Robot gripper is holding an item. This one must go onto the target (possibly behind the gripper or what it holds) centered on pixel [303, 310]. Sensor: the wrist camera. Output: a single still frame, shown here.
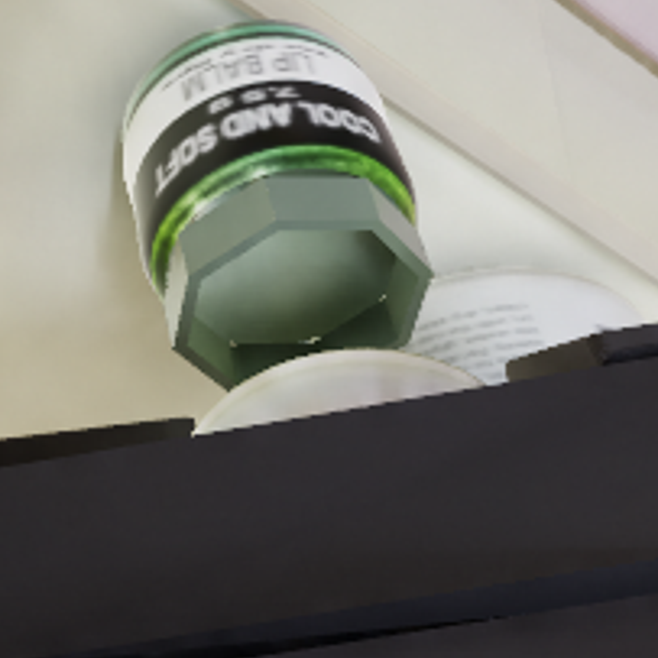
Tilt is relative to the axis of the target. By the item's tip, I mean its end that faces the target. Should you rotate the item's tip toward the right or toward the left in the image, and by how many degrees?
Toward the left, 8°
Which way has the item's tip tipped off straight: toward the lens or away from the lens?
Away from the lens, by 8°.
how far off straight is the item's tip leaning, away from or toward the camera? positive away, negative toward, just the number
+8°
